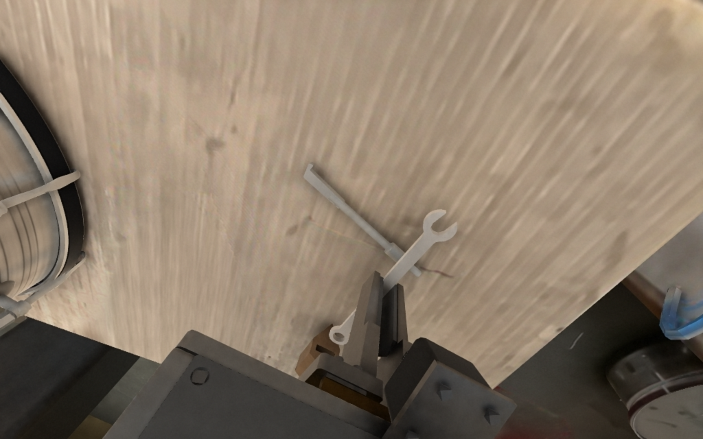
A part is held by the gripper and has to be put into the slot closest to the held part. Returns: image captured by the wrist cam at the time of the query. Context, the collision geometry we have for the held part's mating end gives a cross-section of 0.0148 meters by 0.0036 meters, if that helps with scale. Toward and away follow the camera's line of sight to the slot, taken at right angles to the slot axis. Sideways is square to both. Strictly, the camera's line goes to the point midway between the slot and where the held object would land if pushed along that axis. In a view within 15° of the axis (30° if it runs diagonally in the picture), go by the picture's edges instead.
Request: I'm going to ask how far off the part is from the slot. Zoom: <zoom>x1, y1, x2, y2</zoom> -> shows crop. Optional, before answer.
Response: <zoom>280, 280, 380, 380</zoom>
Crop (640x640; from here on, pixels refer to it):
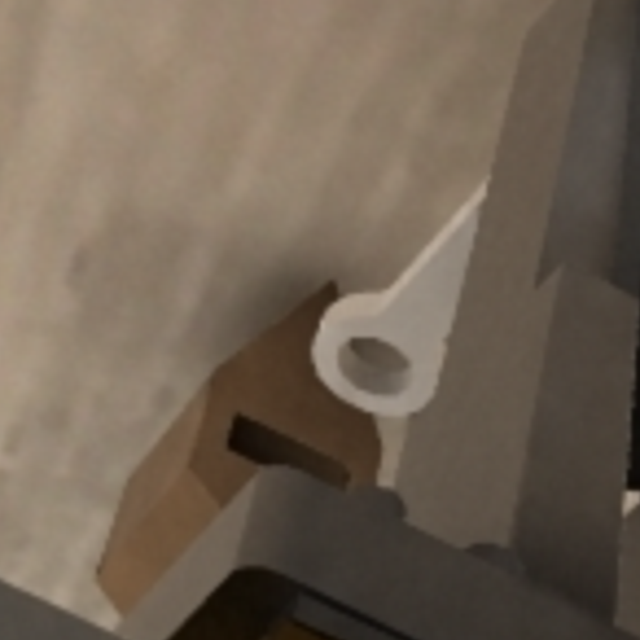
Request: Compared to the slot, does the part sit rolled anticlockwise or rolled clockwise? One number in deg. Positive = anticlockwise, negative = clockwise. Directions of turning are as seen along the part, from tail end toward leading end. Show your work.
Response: Across its leading end, its midline runs from (317, 367) to (381, 408)
Matched to the slot, that would run from (315, 371) to (382, 404)
So it's rolled about 7° clockwise
So: -7
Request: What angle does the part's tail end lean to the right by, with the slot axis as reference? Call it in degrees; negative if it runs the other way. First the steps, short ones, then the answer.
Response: Leading end at (349, 387)
20 mm back along its center line: (432, 294)
If it were straight, that would be at (431, 293)
The difference has a component of 2.0 px to the right
At about 9.38 px/mm, that's 2.0 / 9.38 = 0.2 mm
Its tail end leans asin(0.2 / 20) = 1° that way, so its leading end points to the left
So: 1
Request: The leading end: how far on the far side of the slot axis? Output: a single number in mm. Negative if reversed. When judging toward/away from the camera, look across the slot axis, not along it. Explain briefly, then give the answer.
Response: Leading end at (349, 387), slot at (289, 457)
Gap along the axis ≈ 19.6 mm
Pushed straight in, it lands at (275, 472)
Its miss has a component of 20.3 px nearer to the camera
Scale that way ≈ 7.04 px/mm
Offset = 20.3 / 7.04 = 2.9 mm
So: -2.9
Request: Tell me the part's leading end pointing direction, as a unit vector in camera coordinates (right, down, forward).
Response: [-0.49, 0.72, 0.49]
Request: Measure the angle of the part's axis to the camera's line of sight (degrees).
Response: 40 degrees
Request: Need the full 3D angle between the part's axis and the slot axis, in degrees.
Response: 1 degree
